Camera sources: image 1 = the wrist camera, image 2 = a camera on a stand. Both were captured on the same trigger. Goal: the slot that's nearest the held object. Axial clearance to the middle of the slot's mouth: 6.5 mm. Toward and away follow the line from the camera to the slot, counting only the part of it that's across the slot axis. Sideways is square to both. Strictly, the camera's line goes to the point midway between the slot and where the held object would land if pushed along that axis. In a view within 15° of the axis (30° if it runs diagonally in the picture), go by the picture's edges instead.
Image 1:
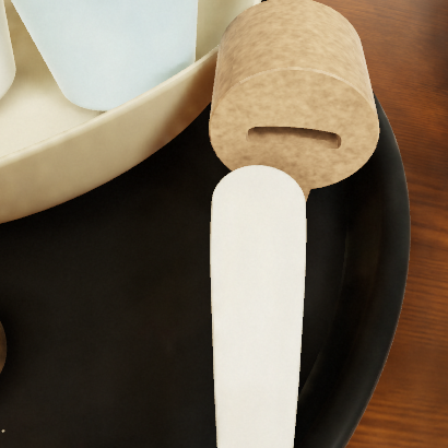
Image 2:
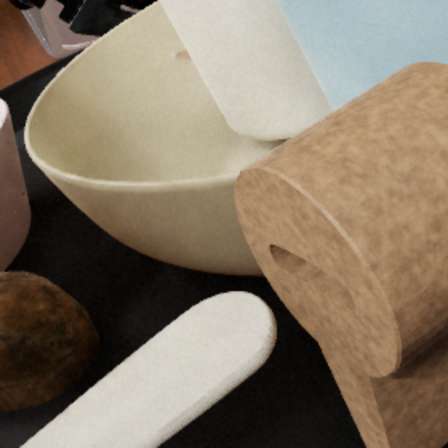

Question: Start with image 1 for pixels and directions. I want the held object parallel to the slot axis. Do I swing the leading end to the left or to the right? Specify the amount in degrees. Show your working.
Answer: Leading end at [259, 167]
50 mm back along its center line: [256, 357]
If it were straight, that would be at [254, 348]
The difference has a component of 0.6 px to the right
At about 4.91 px/mm, that's 0.6 / 4.91 = 0.1 mm
Its tail end leans asin(0.1 / 50) = 0° that way
Final answer: 0°
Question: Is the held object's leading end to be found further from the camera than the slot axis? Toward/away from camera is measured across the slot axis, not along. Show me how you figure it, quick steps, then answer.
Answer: Image 1: leading end at [259, 167], slot at [294, 136]
Image 2: leading end at [262, 300], slot at [308, 273]
Let g be the gap along the axis, d the offset away from image 1's camera, and s the offset to the right in image 1
s ≈ -8.6 mm
In image 1 it looks 7.7 mm out along the axis: 0.66 g + 0.75 d + 0.04 s = 7.7
In image 2 it looks 9.6 mm out along the axis: 0.94 g + 0.19 d - 0.3 s = 9.6
Solving: g = 6.4 mm, d = 5.1 mm
Final answer: yes
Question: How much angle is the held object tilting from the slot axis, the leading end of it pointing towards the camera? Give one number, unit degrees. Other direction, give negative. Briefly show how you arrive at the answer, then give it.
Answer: If it were straight, the held object would be seen about 45° from end-on
It's seen about 51° from end-on
Its tail end leans 51 - 45 = 6° further from the camera, so its leading end points nearer to the camera
Final answer: 6
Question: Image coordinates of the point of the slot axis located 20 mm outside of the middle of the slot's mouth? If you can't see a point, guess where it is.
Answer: [296, 193]
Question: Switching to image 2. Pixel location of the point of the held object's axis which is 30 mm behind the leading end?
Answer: [132, 409]
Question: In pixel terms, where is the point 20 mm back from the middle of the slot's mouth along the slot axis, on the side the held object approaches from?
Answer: [214, 337]
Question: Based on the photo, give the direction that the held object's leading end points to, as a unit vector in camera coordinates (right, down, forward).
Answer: [0.78, -0.58, 0.24]
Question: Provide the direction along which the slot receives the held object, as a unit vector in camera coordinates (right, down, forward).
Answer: [0.83, -0.50, 0.27]
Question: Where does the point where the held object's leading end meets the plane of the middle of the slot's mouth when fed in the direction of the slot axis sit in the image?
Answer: [290, 281]
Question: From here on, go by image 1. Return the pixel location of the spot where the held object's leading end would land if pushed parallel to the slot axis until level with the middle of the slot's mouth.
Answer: [259, 149]
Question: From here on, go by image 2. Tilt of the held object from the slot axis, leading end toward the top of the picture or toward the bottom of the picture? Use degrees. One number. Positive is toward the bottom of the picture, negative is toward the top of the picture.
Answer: -5
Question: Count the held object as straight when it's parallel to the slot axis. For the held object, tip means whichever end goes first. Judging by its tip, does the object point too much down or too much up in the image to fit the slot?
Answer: up
